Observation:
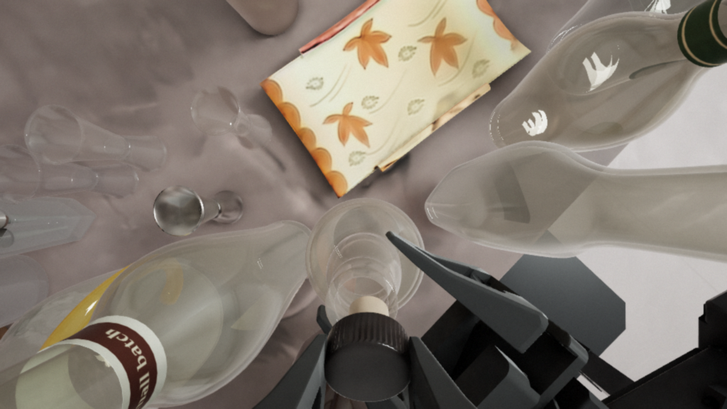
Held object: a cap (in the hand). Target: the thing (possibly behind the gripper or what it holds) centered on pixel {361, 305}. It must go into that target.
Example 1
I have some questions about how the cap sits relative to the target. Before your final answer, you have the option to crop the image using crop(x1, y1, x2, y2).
crop(240, 239, 410, 409)
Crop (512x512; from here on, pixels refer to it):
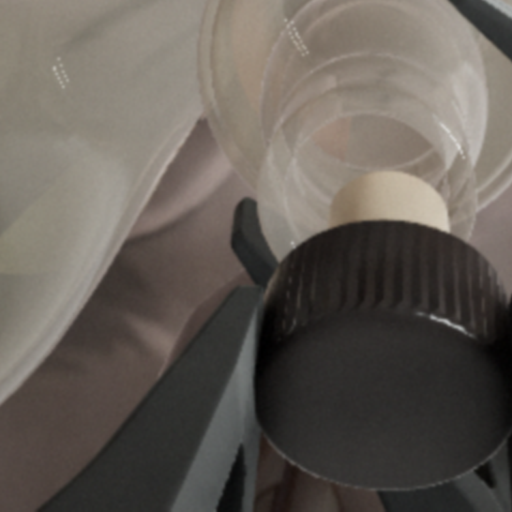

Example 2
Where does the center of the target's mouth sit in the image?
[366, 198]

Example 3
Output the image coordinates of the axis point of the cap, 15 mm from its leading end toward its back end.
[386, 309]

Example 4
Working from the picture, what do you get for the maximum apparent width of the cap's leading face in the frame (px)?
119

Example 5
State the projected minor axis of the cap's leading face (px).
89

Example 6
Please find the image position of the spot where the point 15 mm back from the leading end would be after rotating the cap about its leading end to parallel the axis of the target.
[387, 261]

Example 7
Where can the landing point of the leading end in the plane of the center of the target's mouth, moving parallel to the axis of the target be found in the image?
[388, 198]

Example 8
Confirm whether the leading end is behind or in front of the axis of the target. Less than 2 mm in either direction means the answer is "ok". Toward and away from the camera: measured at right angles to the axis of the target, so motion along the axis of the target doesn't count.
ok

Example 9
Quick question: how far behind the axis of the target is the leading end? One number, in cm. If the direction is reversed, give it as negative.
-0.02

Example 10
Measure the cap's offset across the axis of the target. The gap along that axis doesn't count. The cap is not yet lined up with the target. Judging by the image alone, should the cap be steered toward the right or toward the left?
Toward the left

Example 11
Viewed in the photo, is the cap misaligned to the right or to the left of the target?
Right

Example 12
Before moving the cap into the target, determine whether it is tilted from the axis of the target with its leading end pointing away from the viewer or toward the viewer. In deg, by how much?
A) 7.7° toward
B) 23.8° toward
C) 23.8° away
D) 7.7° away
B

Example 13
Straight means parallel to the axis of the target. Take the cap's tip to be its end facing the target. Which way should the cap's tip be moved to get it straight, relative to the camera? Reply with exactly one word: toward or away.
away
